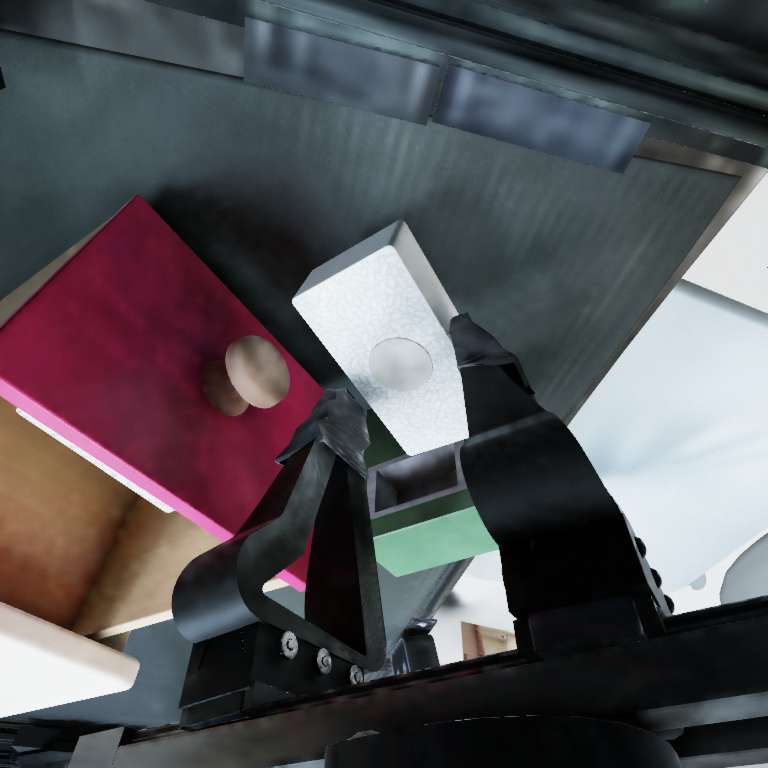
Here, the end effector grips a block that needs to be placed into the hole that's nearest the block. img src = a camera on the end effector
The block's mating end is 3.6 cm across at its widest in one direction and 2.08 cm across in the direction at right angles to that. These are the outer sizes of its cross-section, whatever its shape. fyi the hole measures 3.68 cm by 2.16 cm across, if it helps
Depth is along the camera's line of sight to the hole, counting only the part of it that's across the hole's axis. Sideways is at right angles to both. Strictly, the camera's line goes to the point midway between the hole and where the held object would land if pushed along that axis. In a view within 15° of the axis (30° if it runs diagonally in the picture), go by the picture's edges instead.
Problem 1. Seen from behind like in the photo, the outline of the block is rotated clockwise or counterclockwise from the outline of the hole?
clockwise
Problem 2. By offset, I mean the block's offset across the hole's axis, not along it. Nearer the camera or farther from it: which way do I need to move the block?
Farther from it.
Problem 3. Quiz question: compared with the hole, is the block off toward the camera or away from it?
Toward it
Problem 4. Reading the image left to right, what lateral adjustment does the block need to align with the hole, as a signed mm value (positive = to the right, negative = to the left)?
-25.1 mm
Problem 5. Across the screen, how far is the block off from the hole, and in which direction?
25.1 mm to the right
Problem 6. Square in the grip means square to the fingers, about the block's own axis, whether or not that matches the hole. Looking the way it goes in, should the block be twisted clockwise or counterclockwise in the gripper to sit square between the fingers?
It should be twisted counterclockwise in the gripper.
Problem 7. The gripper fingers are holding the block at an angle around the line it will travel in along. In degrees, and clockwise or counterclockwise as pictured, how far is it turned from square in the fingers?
5.9 degrees, clockwise
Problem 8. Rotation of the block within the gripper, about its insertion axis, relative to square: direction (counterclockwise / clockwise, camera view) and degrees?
clockwise, 5.9°
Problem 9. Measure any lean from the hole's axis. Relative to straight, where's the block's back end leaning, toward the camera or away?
It's leaning away from the camera.
